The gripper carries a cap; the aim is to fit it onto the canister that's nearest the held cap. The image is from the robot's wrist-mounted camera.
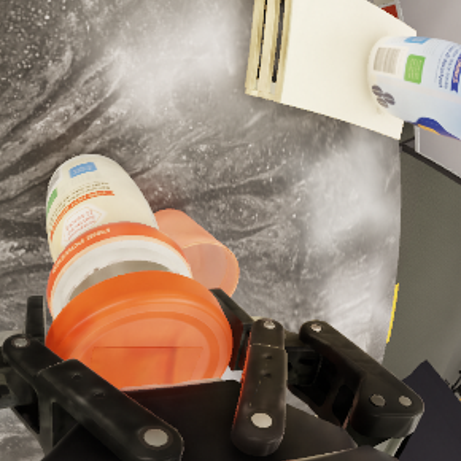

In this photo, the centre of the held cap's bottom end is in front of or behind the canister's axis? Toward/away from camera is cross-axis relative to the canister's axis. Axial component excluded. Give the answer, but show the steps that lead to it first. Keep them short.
Leading end at (136, 349), canister at (128, 315)
Gap along the axis ≈ 31.2 mm
Pushed straight on, it lands at (122, 302)
Its miss has a component of 13.0 px toward the viewer
Scale that way ≈ 1.62 px/mm
Offset = 13.0 / 1.62 = 8.0 mm
Final answer: In front
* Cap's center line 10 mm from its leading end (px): (141, 366)
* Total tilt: 1 deg
